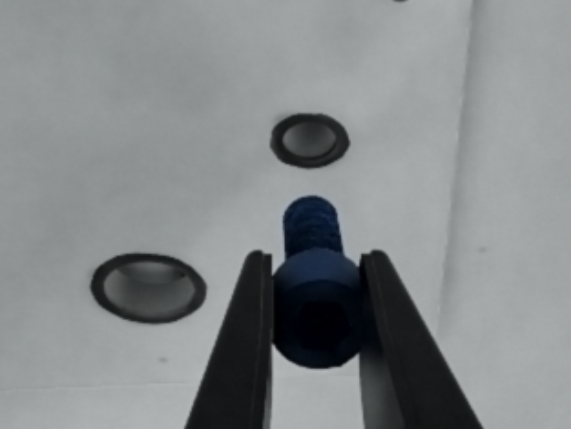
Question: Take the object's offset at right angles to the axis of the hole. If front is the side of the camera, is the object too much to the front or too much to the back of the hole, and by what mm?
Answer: Too much to the front, 1.8 mm.
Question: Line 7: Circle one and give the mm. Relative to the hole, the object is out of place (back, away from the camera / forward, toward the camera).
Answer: Forward, toward the camera, 1.8 mm
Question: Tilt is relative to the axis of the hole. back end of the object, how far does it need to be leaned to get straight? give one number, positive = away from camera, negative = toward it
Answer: +23°
